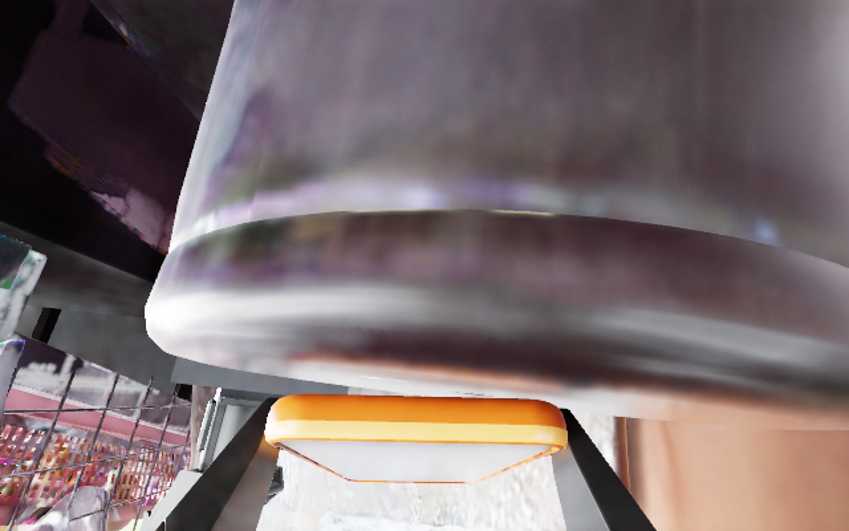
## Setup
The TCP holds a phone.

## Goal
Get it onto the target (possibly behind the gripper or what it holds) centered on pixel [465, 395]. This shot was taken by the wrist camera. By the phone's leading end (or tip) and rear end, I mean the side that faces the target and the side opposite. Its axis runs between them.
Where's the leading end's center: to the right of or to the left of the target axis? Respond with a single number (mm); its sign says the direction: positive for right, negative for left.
-21.6

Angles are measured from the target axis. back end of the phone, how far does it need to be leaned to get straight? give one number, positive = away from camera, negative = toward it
+12.5°

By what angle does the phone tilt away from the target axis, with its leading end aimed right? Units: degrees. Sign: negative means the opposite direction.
-6.1

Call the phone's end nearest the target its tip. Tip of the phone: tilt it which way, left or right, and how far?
6.1° to the right
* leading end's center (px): (414, 440)
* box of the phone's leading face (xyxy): [267, 388, 568, 462]
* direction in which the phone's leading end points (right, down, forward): [0.01, -0.85, 0.53]
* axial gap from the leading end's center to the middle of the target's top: 21.7 mm
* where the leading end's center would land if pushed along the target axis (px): (420, 387)
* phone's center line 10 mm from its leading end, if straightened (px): (411, 466)
